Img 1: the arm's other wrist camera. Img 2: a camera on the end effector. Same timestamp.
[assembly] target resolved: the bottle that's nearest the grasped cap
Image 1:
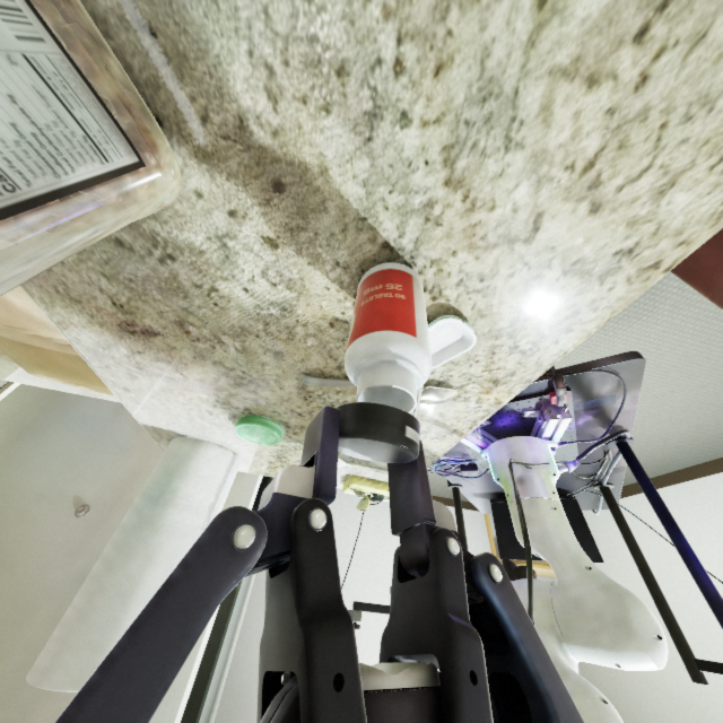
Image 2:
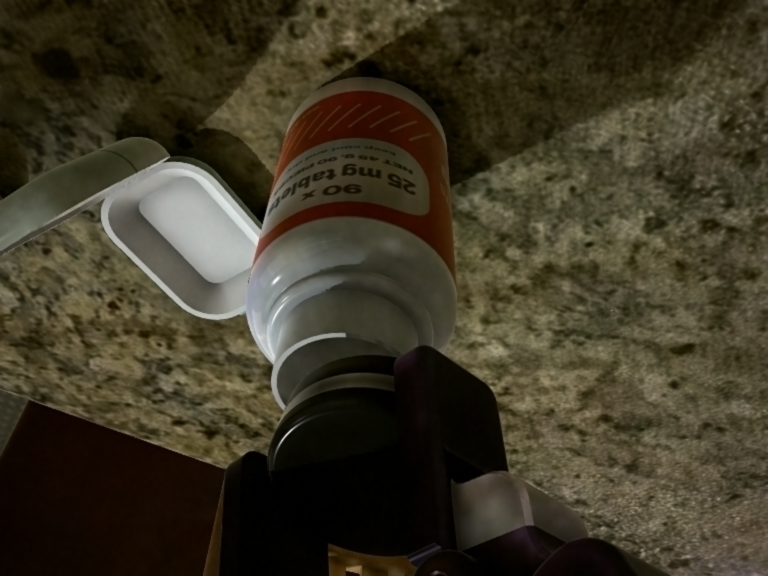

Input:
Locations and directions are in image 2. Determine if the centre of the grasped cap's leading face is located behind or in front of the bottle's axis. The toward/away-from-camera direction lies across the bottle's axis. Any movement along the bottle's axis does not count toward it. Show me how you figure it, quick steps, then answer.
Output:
Image 2: leading end at (383, 434), bottle at (345, 387)
Image 1: leading end at (375, 420), bottle at (386, 402)
Let g be the gap along the axis, d the offset away from image 2's camera, and s the offset to the right in image 2
s ≈ 8.5 mm
In image 2 it looks 8.5 mm out along the axis: 0.72 g + 0.69 d - 0.02 s = 8.5
In image 1 it looks -4.4 mm across the axis (right is positive): 0.99 d - 0.17 s = -4.4
Solving: g = 14.9 mm, d = -3.0 mm
=> in front

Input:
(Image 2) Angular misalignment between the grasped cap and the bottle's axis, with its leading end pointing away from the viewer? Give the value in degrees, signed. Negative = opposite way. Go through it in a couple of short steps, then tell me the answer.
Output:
If it were straight, the grasped cap would be seen about 49° from end-on
It's seen about 44° from end-on
Its back end leans 49 - 44 = 5° toward the viewer, so its leading end points away from the viewer
=> 5

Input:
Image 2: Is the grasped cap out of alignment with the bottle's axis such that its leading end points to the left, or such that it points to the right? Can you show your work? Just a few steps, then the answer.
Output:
Leading end at (383, 434)
10 mm back along its center line: (374, 470)
If it were straight, that would be at (382, 475)
The difference has a component of 7.8 px to the left
At about 5.32 px/mm, that's 7.8 / 5.32 = 1.5 mm
Its back end leans asin(1.5 / 10) = 9° that way, so its leading end points to the right
=> right
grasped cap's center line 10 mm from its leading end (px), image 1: (372, 441)
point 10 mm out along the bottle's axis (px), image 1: (385, 420)
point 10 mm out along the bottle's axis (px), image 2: (341, 423)
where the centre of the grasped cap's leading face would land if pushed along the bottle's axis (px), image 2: (385, 380)
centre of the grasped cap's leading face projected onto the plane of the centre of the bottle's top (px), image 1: (377, 393)

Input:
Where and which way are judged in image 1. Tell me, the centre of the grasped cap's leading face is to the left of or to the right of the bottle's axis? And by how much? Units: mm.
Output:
left, 4.5 mm

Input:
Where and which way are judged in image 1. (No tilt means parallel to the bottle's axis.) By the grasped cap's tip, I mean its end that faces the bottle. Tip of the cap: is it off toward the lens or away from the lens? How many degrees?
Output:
Toward the lens, 9°

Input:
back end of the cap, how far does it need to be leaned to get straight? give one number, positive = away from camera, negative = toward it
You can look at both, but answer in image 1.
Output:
-9°
